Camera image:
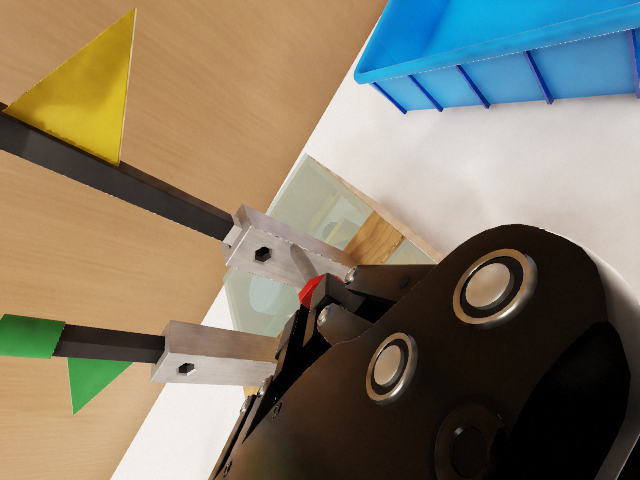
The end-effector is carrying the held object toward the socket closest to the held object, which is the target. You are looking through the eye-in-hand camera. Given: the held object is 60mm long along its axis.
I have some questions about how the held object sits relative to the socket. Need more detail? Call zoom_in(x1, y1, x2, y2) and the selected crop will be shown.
zoom_in(230, 200, 360, 330)
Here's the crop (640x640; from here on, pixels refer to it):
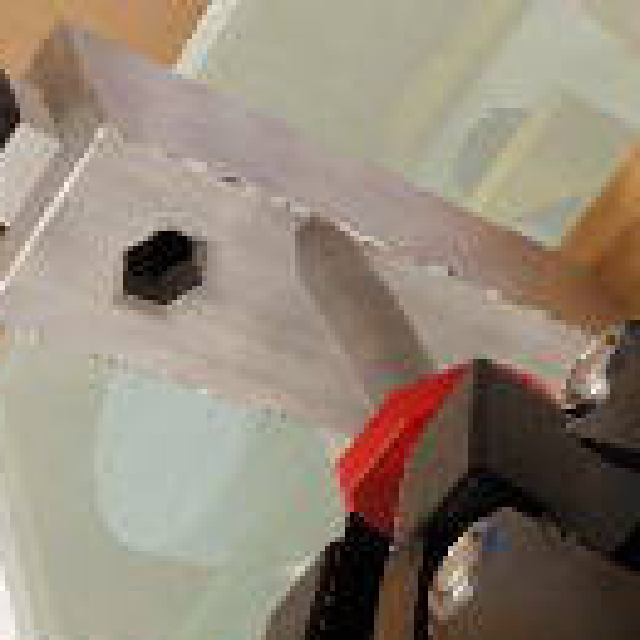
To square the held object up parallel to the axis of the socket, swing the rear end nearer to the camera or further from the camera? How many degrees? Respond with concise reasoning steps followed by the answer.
If it were straight, the held object would be seen about 39° from end-on
It's seen about 42° from end-on
Its rear end leans 42 - 39 = 3° further from the camera, so its leading end points nearer to the camera
=> 3° nearer
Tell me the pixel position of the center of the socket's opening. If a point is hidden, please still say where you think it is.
(167, 272)
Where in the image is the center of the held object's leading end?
(312, 231)
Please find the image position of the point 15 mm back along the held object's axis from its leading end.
(379, 343)
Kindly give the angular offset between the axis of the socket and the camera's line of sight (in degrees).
38
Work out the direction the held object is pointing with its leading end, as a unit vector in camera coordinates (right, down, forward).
[-0.41, -0.56, 0.72]
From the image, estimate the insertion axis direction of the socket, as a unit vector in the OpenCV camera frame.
[-0.39, -0.52, 0.76]
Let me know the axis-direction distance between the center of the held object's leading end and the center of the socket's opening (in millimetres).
1.9
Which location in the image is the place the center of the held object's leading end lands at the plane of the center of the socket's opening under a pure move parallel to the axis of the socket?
(305, 219)
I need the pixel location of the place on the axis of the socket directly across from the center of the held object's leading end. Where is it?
(172, 285)
